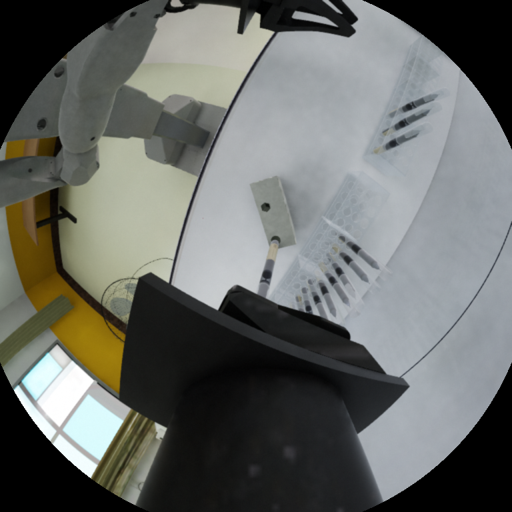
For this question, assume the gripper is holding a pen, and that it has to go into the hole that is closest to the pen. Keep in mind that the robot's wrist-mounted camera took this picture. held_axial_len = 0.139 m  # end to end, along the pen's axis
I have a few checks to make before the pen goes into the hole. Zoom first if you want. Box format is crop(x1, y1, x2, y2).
crop(220, 200, 320, 300)
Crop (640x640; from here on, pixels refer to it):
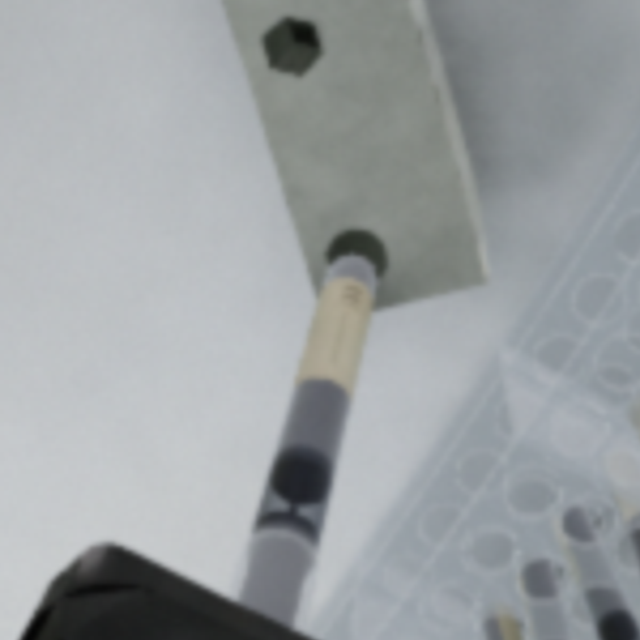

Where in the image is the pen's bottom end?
(353, 273)

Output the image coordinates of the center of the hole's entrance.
(356, 258)

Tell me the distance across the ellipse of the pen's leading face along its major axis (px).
47 px

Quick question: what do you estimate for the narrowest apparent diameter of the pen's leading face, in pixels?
40 px

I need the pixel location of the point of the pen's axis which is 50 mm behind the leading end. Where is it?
(314, 426)

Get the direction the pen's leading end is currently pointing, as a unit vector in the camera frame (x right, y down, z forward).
[0.20, -0.54, 0.82]

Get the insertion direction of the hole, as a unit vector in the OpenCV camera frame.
[0.16, -0.38, 0.91]

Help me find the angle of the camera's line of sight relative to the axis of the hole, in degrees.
18 deg

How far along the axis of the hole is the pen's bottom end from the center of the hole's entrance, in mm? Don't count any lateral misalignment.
Can't tell exactly at this size: probably 0 to 8 mm. A closer look would help.

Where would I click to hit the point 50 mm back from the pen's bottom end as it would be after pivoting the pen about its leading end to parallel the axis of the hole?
(329, 375)

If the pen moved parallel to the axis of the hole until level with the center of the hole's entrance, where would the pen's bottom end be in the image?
(354, 269)

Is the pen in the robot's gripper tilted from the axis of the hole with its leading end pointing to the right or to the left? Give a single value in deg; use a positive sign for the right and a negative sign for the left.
1

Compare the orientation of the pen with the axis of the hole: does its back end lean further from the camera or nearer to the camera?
Further

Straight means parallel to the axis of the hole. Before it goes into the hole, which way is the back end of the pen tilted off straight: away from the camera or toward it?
The back end is tilted 11° away from the camera.
